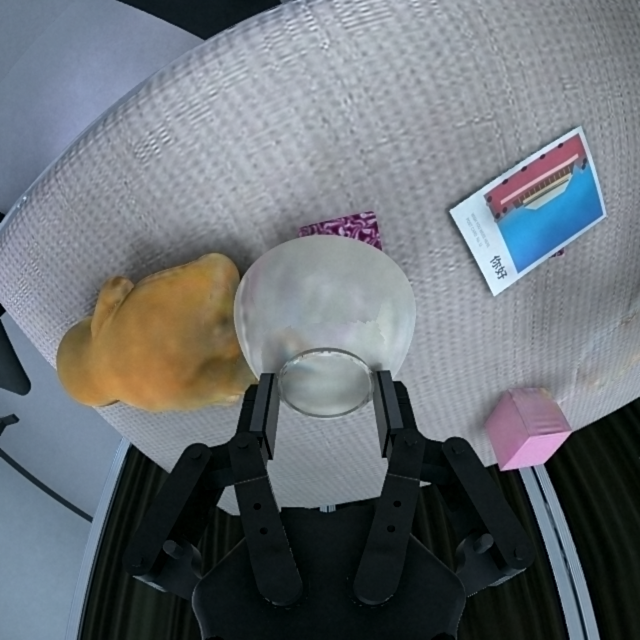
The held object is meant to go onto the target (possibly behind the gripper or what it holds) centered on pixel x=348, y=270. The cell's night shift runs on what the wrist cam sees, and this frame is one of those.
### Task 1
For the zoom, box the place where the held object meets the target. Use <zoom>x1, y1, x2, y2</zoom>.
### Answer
<zoom>230, 150, 500, 420</zoom>
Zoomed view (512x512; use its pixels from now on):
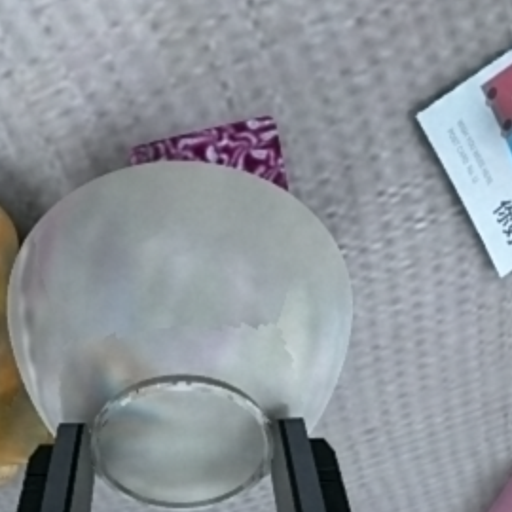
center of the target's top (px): (224, 228)
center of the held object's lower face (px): (179, 323)
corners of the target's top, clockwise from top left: (126, 148), (274, 113), (308, 299), (181, 325)
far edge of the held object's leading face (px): (192, 447)
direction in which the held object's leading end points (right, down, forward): [0.00, -0.56, 0.83]
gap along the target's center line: 62.6 mm
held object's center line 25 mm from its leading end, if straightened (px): (180, 372)
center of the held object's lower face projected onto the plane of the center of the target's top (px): (178, 236)
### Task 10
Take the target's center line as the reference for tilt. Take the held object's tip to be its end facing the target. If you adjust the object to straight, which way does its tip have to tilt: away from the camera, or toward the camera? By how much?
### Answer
Toward the camera, 2 degrees
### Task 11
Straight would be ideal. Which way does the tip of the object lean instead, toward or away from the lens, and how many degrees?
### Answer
Away from the lens, 2°
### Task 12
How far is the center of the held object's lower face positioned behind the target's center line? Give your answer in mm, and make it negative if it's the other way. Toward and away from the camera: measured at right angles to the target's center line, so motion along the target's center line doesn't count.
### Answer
2.3
